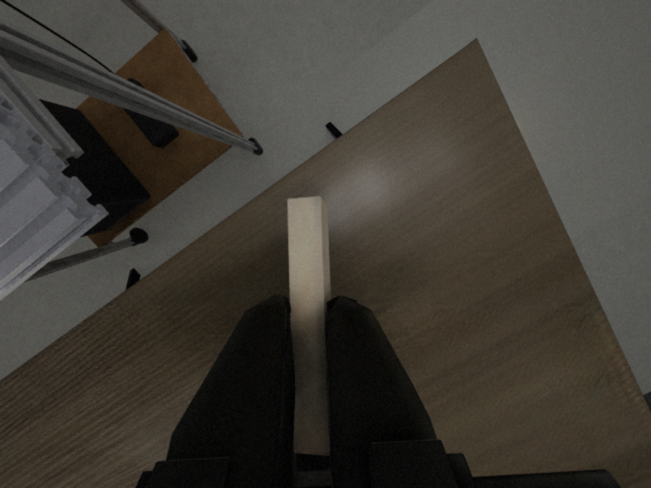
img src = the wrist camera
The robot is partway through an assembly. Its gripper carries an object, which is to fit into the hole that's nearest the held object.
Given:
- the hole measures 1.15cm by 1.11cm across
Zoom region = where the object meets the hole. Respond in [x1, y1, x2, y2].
[170, 228, 430, 488]
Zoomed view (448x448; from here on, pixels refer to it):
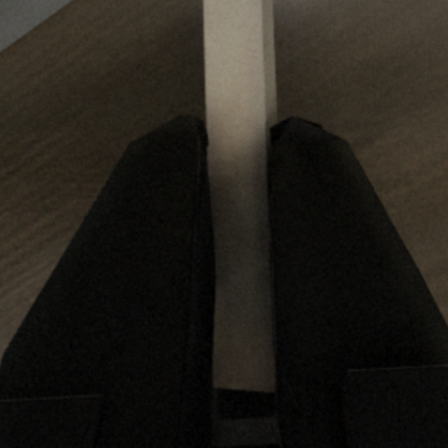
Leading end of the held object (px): (251, 368)
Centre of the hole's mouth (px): (242, 382)
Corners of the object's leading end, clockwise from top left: (229, 346), (286, 350), (277, 394), (211, 388)
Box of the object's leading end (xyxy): [211, 346, 286, 394]
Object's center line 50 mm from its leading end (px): (241, 62)
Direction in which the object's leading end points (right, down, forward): [0.04, 1.00, -0.09]
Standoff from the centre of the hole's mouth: 6 mm
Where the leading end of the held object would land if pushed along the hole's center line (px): (253, 397)
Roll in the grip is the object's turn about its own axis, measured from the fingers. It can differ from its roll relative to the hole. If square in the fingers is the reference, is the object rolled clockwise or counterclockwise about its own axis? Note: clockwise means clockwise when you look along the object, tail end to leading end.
Clockwise
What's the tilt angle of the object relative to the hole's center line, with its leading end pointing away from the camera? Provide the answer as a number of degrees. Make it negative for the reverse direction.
-19.0
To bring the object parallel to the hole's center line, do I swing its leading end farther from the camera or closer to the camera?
Farther
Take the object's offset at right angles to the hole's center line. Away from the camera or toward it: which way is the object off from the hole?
toward
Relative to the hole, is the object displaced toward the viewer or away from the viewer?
Toward the viewer
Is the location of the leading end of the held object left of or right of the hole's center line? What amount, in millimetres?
Right, 2 mm
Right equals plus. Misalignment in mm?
2 mm
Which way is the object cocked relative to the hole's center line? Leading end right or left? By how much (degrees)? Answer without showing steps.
Left, 3.1 degrees
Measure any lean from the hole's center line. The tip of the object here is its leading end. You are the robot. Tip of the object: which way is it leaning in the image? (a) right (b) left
b
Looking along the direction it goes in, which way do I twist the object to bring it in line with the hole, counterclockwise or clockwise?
Twist it 10.5° counterclockwise.
